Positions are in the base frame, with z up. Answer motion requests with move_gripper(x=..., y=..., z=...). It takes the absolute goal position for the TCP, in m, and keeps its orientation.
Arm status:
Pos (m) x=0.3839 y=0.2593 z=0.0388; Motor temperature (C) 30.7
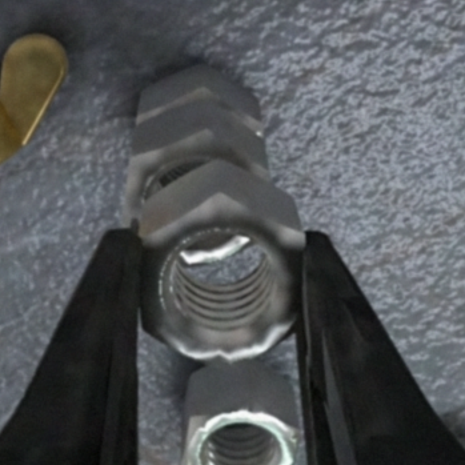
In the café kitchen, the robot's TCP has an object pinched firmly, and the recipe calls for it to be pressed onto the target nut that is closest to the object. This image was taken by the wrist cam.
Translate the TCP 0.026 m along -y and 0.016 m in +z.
move_gripper(x=0.3839, y=0.2333, z=0.0548)

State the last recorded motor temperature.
30.7 C
